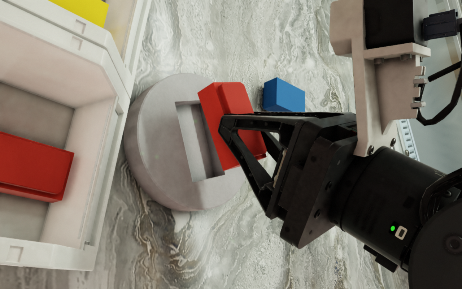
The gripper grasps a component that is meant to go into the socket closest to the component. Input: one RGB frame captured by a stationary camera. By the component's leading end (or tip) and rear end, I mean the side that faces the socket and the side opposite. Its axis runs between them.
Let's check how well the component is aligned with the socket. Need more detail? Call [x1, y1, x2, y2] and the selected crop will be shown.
[140, 40, 310, 210]
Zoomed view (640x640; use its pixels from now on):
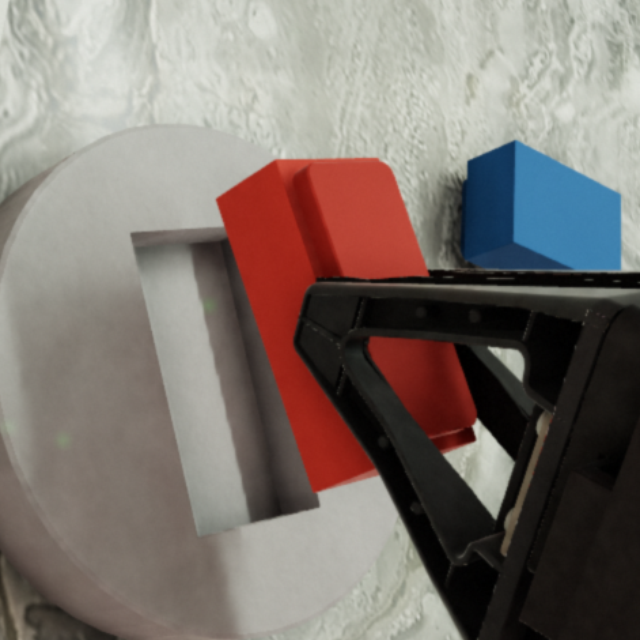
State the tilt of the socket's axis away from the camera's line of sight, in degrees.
39
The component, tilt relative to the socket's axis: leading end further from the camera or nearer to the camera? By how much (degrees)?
5° nearer
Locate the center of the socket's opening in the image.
(228, 374)
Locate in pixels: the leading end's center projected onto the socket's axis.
(314, 344)
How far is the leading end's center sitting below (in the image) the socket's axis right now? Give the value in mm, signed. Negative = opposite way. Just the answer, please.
-1.7
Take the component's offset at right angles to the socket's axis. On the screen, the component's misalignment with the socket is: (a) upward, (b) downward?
(a) upward
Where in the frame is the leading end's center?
(316, 335)
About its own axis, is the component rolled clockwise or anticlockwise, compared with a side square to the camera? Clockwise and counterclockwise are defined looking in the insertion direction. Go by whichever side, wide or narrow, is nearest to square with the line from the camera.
clockwise
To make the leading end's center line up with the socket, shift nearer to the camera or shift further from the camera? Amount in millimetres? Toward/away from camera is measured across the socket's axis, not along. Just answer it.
1.2 mm nearer
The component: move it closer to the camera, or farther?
Closer
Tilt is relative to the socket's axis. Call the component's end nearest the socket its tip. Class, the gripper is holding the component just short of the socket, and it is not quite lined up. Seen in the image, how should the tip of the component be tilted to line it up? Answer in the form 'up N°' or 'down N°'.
up 6°
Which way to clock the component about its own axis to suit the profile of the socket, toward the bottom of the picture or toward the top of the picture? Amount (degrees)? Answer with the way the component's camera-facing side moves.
1° up
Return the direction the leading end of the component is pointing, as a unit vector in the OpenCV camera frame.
[-0.68, 0.31, 0.67]
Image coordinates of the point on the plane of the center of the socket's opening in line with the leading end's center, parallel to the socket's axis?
(229, 365)
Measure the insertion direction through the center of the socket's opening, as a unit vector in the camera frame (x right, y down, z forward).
[-0.66, 0.19, 0.73]
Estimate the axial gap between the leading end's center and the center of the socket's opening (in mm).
30.6
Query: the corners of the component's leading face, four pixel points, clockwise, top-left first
(214, 198), (319, 193), (412, 466), (312, 493)
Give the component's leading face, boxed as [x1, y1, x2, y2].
[214, 193, 412, 493]
